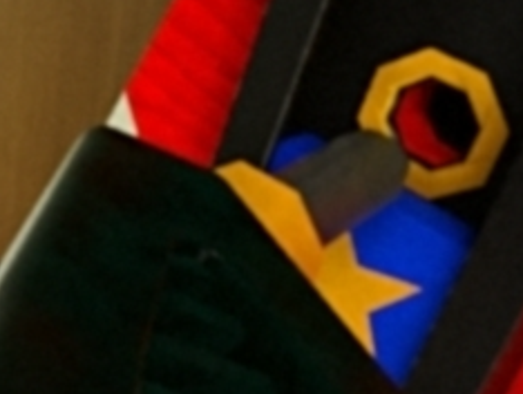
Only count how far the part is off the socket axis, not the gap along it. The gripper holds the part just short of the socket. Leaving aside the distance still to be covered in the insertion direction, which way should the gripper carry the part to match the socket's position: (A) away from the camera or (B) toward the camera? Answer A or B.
B

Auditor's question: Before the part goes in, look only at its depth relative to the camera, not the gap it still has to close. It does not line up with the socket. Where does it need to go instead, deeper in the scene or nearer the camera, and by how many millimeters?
Nearer the camera, 2 mm

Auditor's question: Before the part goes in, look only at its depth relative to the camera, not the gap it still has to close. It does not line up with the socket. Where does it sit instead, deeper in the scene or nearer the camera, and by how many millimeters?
Deeper in the scene, 2 mm

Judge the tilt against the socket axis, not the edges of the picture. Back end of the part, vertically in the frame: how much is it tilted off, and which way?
8°, down

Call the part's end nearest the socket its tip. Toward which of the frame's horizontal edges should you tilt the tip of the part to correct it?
Toward the bottom edge

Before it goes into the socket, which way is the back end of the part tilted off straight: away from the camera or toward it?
The back end is tilted 2° toward the camera.

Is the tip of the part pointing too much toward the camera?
No

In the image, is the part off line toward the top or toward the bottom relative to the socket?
Toward the bottom

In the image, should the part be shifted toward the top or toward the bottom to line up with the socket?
Toward the top
